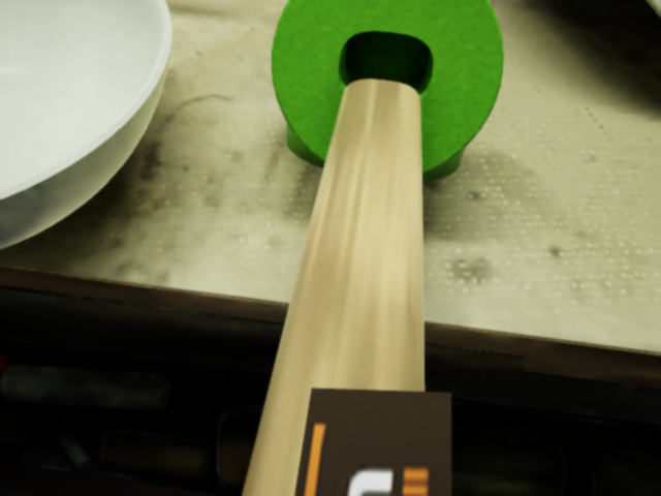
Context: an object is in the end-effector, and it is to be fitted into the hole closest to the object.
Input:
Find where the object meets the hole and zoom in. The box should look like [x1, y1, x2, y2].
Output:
[220, 0, 510, 290]
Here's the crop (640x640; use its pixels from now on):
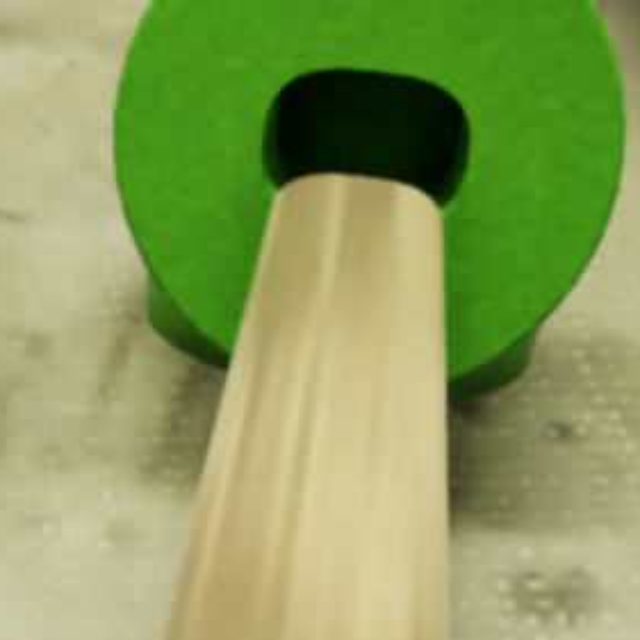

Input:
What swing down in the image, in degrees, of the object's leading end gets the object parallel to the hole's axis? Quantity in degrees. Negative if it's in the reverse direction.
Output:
+9

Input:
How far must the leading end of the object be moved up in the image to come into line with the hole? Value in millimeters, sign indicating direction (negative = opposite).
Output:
+9.6

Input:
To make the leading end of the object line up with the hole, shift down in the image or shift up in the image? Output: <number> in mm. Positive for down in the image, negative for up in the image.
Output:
-9.6

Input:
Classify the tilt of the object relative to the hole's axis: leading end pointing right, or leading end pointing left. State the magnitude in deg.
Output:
Right, 1°

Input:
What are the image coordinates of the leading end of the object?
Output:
[353, 236]

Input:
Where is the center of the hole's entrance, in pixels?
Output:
[364, 152]

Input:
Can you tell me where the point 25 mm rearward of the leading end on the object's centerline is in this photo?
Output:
[343, 318]

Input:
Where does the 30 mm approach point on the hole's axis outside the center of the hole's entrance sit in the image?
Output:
[358, 199]

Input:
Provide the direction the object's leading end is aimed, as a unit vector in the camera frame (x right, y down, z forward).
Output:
[0.11, -0.54, 0.83]

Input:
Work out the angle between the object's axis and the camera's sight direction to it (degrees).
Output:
21°

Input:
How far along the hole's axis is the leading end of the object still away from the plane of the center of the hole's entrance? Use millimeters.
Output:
Unclear from nearly end-on: about 0 to 10 mm. A look from the side would help.

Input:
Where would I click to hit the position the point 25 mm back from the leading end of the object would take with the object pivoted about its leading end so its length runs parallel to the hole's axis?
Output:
[347, 286]

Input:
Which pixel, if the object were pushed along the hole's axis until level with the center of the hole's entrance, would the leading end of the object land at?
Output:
[354, 228]

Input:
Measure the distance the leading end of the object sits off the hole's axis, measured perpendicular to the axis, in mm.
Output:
9.6 mm
